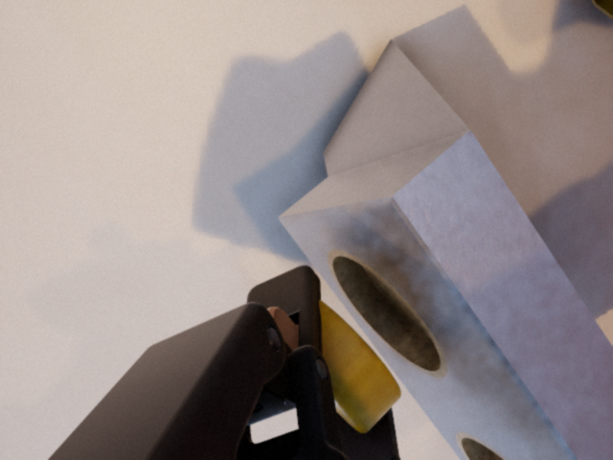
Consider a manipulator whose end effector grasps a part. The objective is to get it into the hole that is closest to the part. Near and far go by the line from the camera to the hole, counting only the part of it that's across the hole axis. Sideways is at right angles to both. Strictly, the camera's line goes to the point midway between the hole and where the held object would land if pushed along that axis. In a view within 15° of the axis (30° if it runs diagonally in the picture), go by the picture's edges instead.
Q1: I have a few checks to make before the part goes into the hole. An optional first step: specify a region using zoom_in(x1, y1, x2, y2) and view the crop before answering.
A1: zoom_in(240, 190, 500, 450)
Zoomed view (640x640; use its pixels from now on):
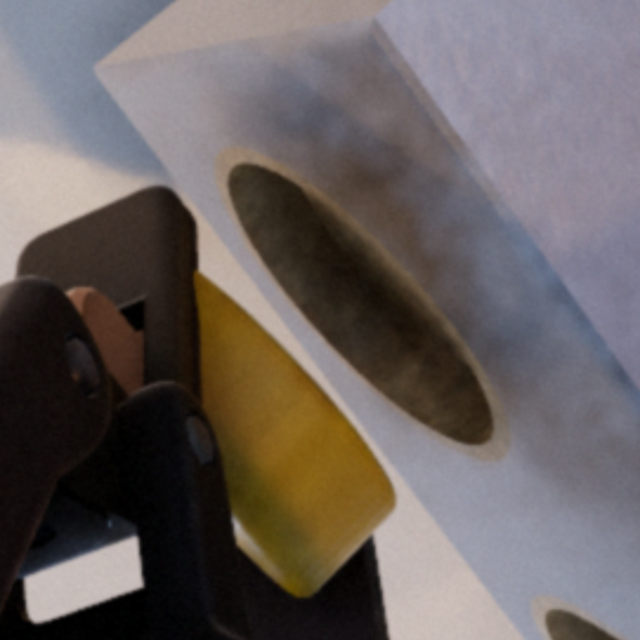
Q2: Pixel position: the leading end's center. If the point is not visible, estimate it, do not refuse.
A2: (274, 372)
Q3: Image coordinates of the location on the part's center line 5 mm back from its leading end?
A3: (244, 400)
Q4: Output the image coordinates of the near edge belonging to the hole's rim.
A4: (394, 267)
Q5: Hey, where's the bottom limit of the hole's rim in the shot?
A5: (482, 444)
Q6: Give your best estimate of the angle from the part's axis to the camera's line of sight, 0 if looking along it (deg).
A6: 81.2°
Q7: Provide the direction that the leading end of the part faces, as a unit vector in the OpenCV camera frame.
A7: [0.73, -0.64, 0.23]
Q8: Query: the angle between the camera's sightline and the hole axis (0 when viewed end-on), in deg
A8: 74.4°
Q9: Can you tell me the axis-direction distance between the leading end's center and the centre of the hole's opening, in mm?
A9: 10.9 mm
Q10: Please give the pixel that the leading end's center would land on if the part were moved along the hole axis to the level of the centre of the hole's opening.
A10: (338, 312)
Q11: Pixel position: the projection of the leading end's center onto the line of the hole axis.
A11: (285, 366)
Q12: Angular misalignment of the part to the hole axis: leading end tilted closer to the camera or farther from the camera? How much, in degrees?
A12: Closer, 2.6°
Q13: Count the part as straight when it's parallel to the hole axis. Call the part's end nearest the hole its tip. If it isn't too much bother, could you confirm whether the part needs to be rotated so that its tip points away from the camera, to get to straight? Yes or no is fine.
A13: Yes
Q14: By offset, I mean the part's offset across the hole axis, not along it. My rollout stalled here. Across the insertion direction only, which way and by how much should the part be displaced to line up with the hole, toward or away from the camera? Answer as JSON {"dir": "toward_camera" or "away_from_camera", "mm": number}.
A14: {"dir": "toward_camera", "mm": 7.2}
